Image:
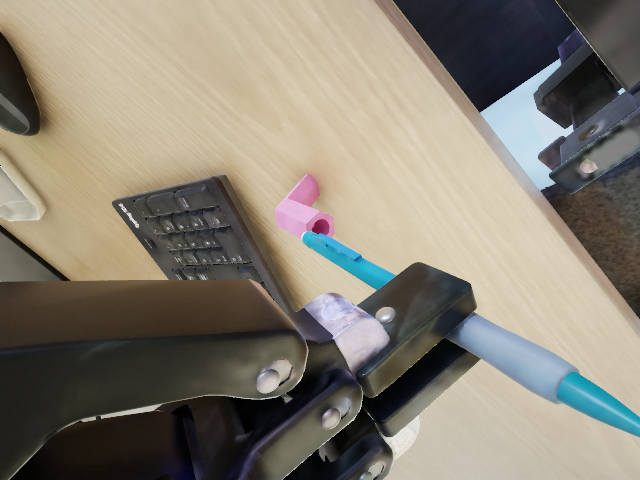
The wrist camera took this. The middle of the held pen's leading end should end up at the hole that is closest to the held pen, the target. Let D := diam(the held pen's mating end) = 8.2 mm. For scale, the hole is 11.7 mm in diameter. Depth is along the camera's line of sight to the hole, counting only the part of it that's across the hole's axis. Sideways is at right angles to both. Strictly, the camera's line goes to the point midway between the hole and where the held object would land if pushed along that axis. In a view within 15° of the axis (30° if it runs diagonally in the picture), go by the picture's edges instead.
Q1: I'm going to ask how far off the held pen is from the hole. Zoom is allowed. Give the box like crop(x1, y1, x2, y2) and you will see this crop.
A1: crop(250, 190, 350, 290)
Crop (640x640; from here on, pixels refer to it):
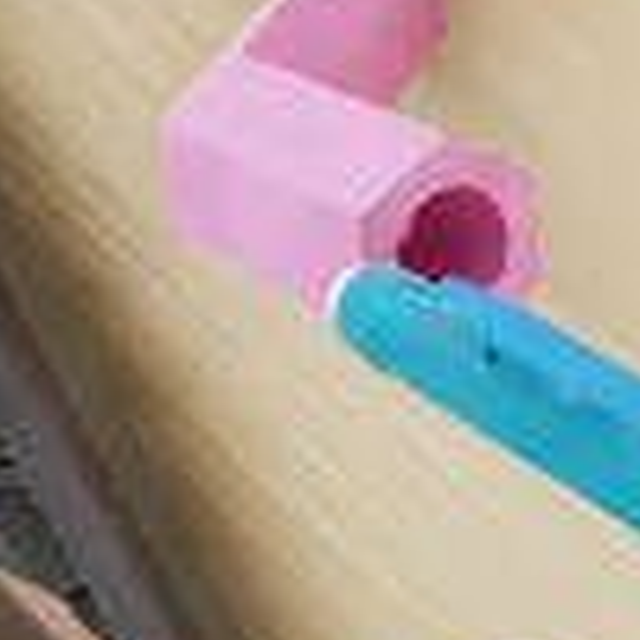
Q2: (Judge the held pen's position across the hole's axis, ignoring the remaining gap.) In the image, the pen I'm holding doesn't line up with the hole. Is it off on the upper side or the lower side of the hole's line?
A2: lower
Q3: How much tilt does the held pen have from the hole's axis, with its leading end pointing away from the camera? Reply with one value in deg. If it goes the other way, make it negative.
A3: 8
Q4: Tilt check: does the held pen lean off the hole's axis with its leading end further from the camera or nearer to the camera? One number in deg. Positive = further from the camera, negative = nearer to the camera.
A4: 8
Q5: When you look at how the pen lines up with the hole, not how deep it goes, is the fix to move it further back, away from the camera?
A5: Yes
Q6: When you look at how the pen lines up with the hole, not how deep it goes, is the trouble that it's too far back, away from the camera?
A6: No
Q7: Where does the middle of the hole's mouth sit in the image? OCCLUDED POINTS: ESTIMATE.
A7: (453, 251)
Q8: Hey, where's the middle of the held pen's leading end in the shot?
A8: (360, 300)
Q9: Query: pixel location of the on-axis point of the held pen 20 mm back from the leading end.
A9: (464, 360)
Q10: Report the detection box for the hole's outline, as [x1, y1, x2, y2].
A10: [395, 186, 509, 316]
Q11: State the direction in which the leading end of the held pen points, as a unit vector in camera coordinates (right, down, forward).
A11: [-0.43, -0.23, 0.87]
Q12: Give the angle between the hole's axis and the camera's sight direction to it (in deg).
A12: 37
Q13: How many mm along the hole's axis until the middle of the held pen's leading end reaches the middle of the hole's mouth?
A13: 1.2 mm
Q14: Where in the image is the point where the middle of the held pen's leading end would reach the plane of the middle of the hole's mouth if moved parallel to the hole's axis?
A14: (353, 296)
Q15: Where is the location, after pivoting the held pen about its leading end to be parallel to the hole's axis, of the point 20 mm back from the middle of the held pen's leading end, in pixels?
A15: (493, 370)
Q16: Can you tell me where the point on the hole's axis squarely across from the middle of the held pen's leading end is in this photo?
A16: (460, 255)
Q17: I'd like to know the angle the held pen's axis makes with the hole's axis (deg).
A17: 8
